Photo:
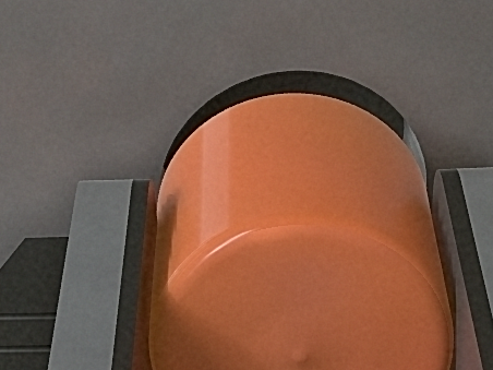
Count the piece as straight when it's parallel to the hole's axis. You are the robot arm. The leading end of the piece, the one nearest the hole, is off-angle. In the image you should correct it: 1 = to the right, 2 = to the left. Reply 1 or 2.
2

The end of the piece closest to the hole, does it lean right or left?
It leans right.

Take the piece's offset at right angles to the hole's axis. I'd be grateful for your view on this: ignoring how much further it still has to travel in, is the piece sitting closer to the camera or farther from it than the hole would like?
closer
